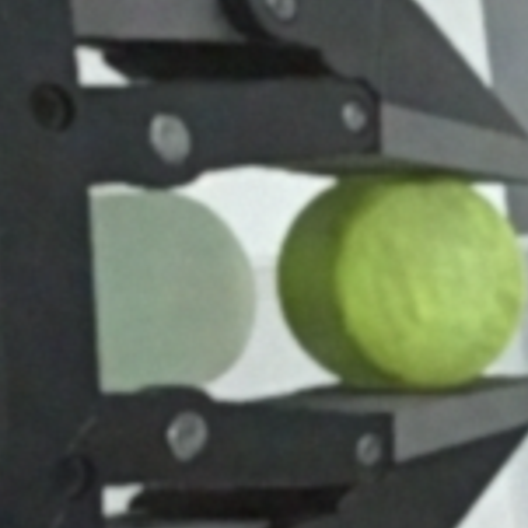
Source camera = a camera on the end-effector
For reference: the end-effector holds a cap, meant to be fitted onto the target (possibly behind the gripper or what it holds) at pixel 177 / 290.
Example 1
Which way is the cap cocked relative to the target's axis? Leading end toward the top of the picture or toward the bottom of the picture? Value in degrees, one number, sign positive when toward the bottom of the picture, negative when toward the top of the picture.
-2
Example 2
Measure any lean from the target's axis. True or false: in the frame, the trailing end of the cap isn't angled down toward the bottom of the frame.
False
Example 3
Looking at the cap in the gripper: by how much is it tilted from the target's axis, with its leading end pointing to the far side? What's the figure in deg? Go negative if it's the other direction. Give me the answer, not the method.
22
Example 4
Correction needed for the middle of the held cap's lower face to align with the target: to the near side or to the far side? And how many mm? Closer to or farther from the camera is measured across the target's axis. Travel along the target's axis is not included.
15.5 mm to the near side
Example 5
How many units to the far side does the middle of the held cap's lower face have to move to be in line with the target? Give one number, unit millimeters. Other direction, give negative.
-15.5
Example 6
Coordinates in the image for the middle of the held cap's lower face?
(389, 282)
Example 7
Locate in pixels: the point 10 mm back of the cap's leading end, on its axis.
(434, 281)
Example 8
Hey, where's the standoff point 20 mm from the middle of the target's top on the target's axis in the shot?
(322, 279)
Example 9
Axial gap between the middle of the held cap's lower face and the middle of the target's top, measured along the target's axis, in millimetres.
18.2 mm
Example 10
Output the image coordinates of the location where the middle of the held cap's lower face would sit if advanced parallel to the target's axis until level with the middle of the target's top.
(270, 291)
